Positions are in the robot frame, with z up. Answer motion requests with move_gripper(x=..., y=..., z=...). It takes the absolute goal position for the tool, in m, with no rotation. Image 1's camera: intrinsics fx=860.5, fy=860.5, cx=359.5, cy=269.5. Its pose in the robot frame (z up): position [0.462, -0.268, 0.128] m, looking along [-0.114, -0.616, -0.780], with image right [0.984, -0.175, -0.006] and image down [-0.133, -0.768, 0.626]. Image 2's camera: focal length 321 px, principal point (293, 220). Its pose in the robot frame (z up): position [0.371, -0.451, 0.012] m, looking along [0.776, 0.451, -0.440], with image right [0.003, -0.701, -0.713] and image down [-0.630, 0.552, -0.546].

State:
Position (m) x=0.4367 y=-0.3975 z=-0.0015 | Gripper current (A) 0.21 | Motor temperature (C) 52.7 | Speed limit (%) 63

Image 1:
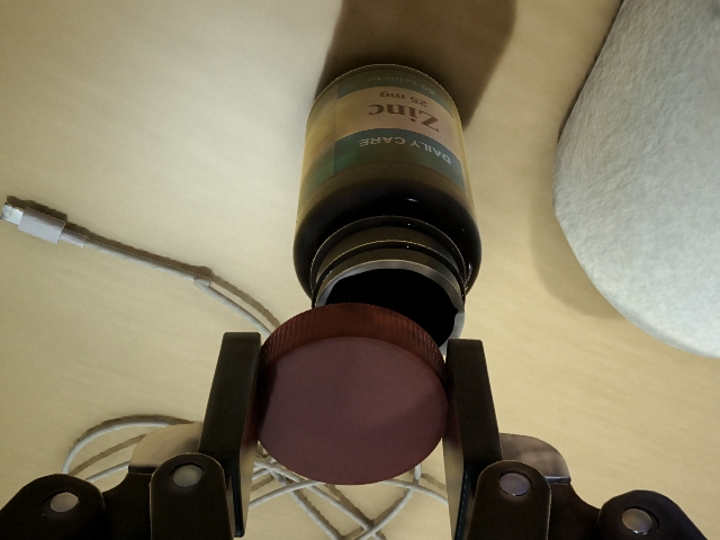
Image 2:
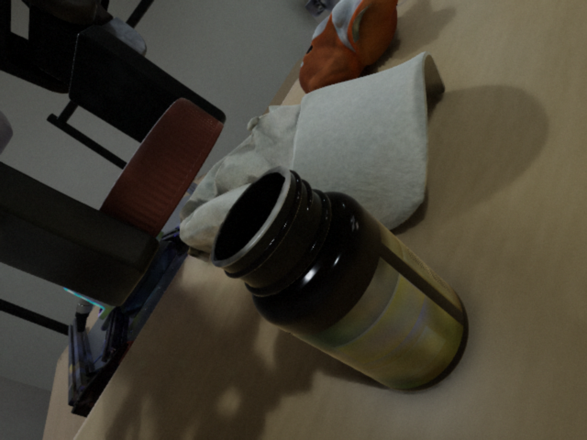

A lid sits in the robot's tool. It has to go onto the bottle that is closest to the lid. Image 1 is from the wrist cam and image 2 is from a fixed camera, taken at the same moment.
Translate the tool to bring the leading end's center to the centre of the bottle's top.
move_gripper(x=0.4452, y=-0.3992, z=-0.0208)
